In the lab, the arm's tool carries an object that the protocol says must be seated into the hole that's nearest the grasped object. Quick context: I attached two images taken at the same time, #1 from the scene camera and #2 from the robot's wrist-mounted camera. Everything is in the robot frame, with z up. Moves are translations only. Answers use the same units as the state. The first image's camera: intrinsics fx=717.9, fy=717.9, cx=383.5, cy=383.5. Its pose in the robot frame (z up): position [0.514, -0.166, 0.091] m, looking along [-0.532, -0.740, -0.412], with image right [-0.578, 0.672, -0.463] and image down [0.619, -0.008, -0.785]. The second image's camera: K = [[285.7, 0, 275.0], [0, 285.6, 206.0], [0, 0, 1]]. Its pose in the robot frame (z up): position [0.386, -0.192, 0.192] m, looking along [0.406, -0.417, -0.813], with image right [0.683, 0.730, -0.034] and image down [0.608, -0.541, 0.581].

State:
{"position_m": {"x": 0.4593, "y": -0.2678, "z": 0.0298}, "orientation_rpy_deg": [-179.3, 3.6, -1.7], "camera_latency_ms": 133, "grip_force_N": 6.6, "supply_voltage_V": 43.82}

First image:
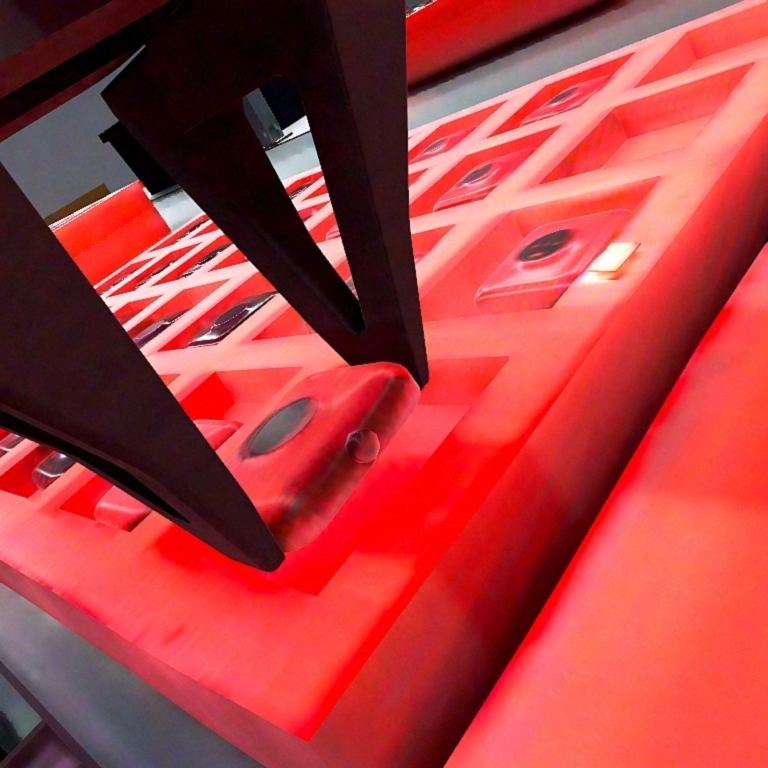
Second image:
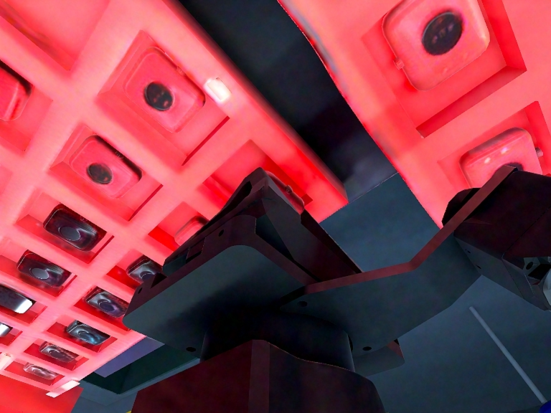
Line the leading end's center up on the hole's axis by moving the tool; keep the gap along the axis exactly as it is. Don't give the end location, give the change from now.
{"x": -0.0078, "y": -0.0034, "z": 0.0000}

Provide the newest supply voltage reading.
43.82 V
